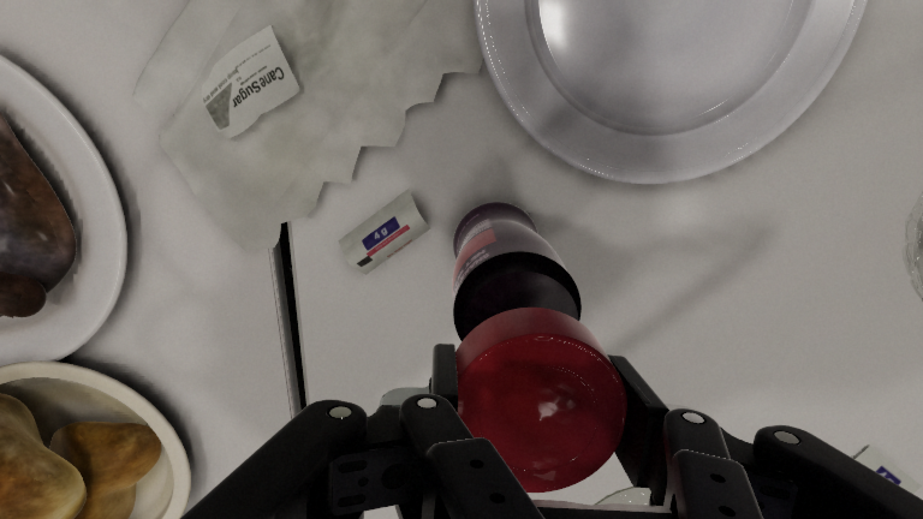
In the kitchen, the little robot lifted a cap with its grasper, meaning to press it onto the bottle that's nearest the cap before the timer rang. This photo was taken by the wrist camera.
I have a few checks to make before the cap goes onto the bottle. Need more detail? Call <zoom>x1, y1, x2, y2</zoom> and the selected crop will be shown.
<zoom>390, 189, 720, 519</zoom>
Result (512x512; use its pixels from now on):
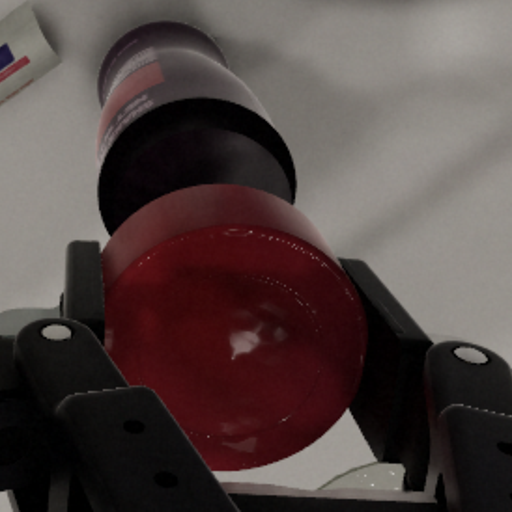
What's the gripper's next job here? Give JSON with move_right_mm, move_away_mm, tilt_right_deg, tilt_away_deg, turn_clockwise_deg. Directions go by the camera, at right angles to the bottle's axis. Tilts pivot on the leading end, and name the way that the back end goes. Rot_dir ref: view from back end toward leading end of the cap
{"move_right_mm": 3.0, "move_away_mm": -2.7, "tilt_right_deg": 0, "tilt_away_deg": 3, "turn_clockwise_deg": 0}
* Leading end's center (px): (214, 299)
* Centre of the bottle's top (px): (203, 212)
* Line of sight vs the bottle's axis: 27 deg
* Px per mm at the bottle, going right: 4.3
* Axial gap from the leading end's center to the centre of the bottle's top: 32.7 mm
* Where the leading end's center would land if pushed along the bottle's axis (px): (193, 225)
